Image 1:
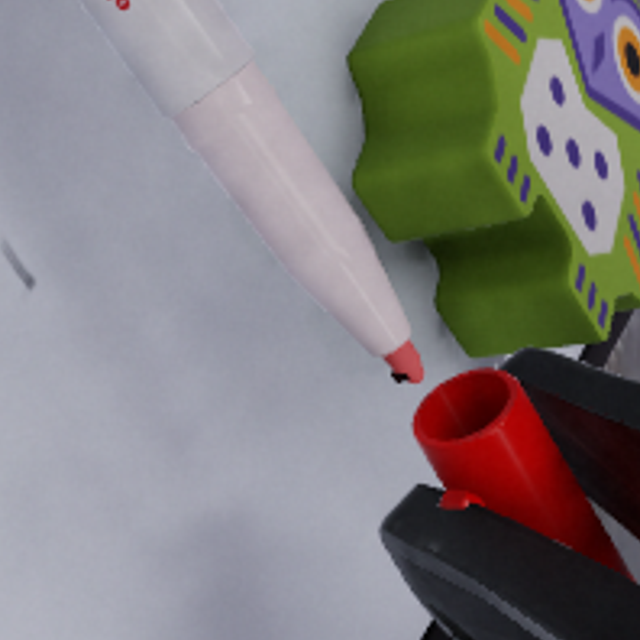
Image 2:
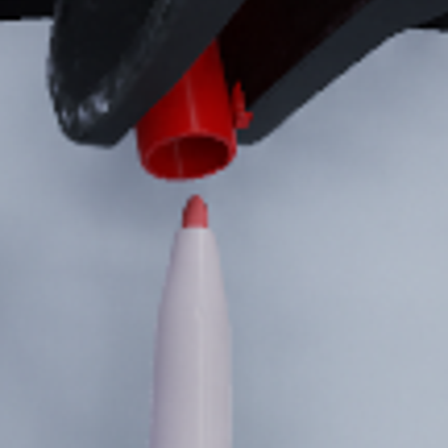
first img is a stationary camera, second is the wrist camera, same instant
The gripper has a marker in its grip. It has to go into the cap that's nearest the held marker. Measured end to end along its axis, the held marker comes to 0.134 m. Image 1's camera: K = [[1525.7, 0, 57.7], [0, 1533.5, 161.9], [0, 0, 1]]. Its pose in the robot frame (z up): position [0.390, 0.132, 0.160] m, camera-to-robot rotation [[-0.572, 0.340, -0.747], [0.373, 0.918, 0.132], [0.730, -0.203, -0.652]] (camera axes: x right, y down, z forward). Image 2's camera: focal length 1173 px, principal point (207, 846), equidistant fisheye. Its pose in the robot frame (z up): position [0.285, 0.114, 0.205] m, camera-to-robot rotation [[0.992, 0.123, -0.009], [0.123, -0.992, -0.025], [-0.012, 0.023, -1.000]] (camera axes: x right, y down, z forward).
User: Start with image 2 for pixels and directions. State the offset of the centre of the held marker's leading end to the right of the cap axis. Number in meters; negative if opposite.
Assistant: 0.000
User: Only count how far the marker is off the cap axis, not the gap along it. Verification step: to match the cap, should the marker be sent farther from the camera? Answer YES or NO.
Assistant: NO
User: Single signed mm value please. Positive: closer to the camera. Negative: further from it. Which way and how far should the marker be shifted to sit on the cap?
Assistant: 3
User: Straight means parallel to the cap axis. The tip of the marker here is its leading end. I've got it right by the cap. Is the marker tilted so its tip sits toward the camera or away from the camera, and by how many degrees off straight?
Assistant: Tip toward the camera, 12.3°
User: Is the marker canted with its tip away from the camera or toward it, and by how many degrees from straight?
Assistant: Tip toward the camera, 12.3°
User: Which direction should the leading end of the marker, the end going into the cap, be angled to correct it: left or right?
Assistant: left
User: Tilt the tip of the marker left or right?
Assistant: Left
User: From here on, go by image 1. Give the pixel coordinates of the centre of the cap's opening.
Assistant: (463, 406)
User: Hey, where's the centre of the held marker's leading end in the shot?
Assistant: (418, 382)
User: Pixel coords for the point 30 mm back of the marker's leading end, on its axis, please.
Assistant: (226, 113)
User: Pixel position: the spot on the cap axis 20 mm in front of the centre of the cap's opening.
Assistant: (361, 234)
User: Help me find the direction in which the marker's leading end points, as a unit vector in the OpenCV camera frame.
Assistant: [0.59, 0.81, 0.04]
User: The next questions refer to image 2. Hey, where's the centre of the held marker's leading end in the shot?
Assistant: (196, 196)
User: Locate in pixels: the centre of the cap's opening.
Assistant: (189, 157)
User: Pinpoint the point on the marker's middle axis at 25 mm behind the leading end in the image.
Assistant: (191, 415)
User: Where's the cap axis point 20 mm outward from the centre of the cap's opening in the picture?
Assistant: (217, 317)
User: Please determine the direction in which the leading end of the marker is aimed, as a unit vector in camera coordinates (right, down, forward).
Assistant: [0.02, -0.97, -0.26]
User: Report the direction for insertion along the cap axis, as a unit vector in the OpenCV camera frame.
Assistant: [-0.15, -0.99, -0.04]
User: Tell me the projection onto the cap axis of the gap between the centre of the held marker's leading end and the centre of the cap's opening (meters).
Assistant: 0.004 m
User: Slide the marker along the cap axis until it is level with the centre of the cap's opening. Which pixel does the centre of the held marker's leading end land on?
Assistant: (191, 169)
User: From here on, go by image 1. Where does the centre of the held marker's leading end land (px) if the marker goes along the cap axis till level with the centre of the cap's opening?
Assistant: (436, 411)
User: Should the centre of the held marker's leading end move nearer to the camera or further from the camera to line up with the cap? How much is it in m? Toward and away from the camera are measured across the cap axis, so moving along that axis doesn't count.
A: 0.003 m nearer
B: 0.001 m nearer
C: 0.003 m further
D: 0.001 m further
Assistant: B
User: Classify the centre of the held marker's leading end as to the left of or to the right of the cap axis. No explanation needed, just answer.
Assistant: left
